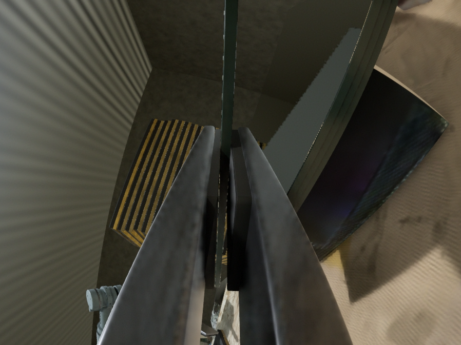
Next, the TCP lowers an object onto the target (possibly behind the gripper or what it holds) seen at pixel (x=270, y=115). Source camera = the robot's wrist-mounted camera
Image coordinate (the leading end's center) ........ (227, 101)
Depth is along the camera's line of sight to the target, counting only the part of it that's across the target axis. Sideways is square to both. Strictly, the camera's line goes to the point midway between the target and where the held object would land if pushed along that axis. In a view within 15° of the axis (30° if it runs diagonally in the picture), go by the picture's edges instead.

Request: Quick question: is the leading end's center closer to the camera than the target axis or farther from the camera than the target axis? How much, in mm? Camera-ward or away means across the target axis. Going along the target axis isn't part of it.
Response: Hard to tell from this view: probably between 10.0 mm closer and 4.0 mm farther. I'd look again from closer, or from another side.

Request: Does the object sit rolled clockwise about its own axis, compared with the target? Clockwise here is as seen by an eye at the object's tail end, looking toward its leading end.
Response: Yes
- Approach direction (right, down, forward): [0.97, 0.25, 0.04]
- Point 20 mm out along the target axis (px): (241, 106)
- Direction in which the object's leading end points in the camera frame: [1.00, 0.04, -0.04]
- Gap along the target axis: 29.6 mm
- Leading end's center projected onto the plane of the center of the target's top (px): (273, 115)
